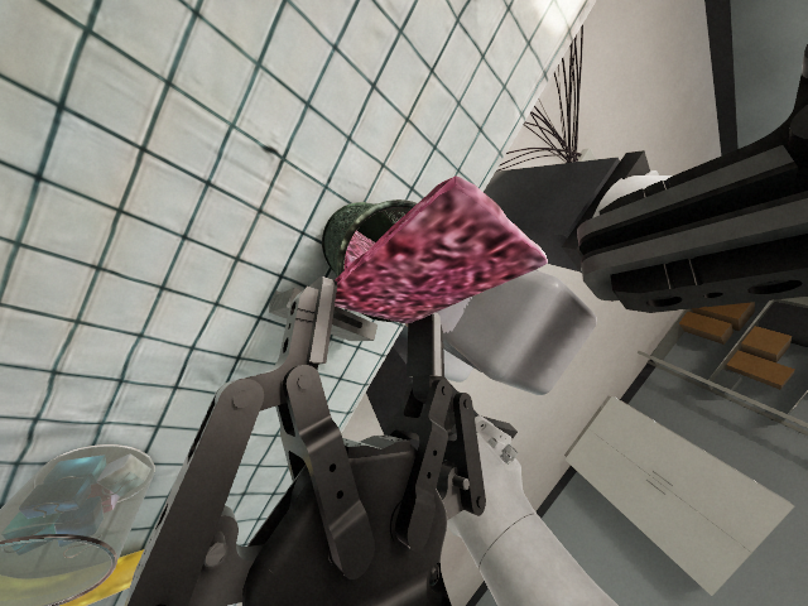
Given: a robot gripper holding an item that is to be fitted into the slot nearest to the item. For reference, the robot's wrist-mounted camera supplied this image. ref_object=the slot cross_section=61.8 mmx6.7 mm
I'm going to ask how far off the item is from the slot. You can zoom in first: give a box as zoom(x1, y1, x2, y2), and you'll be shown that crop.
zoom(180, 50, 670, 540)
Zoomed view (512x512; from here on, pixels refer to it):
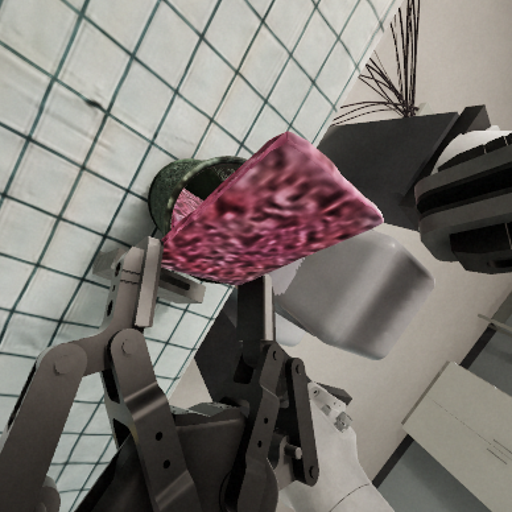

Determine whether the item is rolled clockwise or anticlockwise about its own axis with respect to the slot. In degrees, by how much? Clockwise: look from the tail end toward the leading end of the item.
7° anticlockwise

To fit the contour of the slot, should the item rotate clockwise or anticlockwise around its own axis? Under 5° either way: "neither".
Clockwise

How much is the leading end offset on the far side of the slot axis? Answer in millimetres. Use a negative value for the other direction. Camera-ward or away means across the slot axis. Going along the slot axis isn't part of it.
-30

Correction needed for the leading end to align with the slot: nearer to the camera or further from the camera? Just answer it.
Further

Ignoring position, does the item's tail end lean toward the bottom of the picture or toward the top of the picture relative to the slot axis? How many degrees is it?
13° up

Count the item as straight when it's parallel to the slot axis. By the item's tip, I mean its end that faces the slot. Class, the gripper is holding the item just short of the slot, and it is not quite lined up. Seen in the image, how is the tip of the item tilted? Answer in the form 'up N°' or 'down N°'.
down 13°

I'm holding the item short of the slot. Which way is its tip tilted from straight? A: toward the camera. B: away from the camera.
B

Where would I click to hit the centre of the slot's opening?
(162, 276)

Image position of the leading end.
(195, 273)

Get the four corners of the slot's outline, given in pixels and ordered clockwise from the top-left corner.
(130, 259), (190, 284), (188, 291), (127, 266)

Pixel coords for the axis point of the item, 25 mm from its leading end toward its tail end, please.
(222, 257)

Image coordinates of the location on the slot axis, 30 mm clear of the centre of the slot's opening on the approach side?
(181, 273)

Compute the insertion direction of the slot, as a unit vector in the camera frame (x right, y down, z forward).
[-0.71, 0.12, 0.70]

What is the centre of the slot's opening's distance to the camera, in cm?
23.6 cm

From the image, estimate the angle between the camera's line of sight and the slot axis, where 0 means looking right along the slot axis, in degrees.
30

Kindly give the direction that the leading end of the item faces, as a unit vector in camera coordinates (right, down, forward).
[-0.63, 0.34, 0.70]

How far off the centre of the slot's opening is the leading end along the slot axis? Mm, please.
87 mm

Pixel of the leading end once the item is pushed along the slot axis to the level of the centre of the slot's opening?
(129, 283)

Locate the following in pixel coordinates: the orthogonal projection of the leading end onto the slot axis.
(231, 264)
